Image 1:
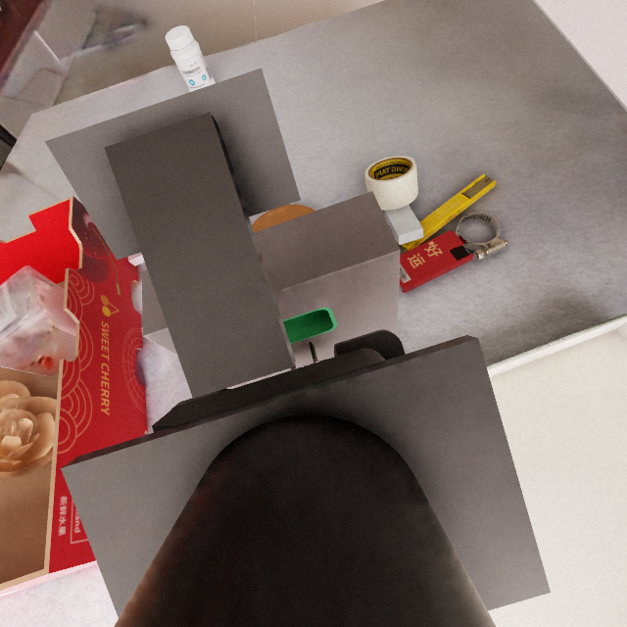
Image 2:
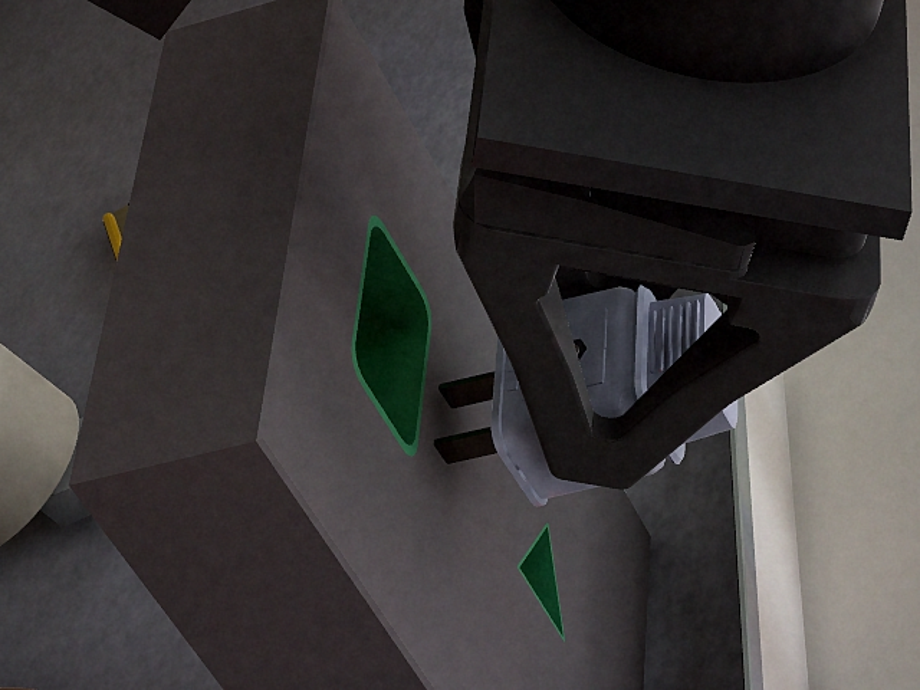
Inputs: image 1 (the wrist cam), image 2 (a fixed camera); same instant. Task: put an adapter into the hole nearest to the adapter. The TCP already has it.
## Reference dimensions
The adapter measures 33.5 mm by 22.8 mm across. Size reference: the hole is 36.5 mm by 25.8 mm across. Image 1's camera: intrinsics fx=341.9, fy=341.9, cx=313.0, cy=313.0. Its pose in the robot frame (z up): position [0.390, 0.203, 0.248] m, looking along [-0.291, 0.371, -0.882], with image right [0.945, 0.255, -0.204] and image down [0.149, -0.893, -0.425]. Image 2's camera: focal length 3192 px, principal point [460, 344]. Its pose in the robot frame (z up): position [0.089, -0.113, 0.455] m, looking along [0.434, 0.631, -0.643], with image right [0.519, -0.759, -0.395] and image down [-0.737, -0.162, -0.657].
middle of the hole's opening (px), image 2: [392, 334]
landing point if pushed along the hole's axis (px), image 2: [438, 425]

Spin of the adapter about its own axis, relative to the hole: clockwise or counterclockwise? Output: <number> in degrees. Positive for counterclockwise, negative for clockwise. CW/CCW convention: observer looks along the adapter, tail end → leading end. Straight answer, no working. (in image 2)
3

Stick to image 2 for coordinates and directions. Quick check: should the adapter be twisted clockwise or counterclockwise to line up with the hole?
clockwise
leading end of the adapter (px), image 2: [442, 424]
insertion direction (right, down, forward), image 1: [-0.24, -0.85, 0.47]
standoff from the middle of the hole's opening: 0.7 mm
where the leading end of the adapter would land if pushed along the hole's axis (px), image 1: [300, 346]
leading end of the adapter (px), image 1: [300, 347]
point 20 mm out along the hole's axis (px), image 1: [305, 366]
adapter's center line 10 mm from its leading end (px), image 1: [304, 363]
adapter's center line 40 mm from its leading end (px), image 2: [646, 377]

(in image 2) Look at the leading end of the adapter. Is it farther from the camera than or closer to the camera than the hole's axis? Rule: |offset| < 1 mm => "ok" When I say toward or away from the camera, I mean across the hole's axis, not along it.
farther

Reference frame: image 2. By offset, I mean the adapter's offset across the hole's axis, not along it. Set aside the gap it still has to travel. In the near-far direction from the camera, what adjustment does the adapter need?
Move it nearer the camera.
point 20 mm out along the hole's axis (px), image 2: [495, 309]
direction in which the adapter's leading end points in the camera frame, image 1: [-0.23, -0.85, 0.47]

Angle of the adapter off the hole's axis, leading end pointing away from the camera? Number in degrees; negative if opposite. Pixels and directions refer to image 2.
1
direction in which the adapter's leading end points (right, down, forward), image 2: [-0.91, 0.22, 0.35]
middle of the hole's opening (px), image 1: [296, 329]
